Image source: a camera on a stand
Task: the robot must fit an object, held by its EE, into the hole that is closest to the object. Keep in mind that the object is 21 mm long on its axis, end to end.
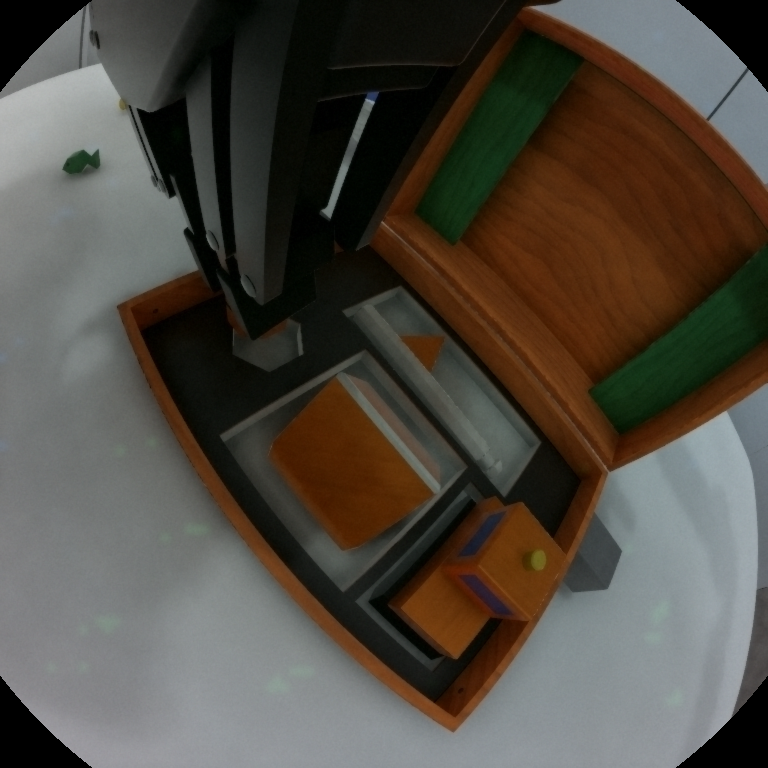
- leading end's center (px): (258, 318)
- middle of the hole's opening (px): (267, 337)
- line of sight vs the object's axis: 47°
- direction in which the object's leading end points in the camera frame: [-0.25, 0.59, 0.77]
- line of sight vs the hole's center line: 37°
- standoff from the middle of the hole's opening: 2.0 mm
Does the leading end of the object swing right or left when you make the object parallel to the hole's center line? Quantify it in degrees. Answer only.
5° left
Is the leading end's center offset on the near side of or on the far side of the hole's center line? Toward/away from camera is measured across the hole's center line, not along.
far side
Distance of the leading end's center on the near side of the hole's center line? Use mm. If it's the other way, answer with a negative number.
-4.3
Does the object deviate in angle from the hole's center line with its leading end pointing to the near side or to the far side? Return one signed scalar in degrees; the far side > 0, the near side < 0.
-7
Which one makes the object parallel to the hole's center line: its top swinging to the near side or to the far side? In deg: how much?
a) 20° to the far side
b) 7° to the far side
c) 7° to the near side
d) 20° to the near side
c
